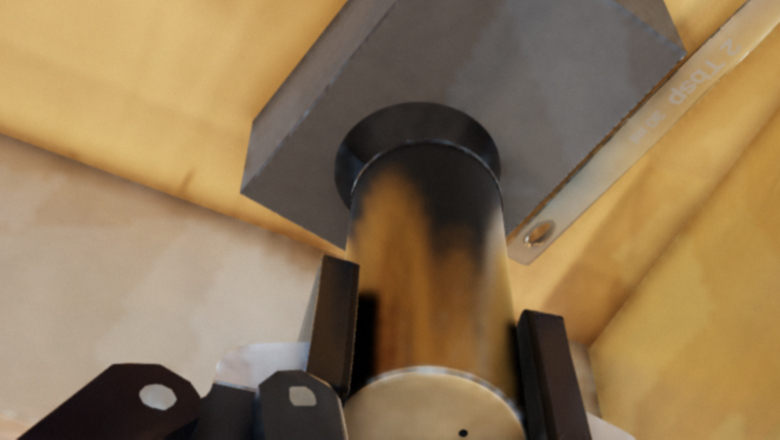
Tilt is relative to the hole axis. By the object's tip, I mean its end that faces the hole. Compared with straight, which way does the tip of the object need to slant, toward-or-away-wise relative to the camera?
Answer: Toward the camera
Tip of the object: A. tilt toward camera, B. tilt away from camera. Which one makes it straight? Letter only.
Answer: A
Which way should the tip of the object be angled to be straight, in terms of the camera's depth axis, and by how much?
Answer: Toward the camera, 8°
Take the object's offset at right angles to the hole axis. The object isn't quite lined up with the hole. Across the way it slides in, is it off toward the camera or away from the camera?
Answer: toward
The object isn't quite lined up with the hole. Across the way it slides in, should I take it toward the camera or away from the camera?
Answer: away
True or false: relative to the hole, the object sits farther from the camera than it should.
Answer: False
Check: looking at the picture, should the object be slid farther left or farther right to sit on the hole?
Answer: Farther left
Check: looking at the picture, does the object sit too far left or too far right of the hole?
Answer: Too far right
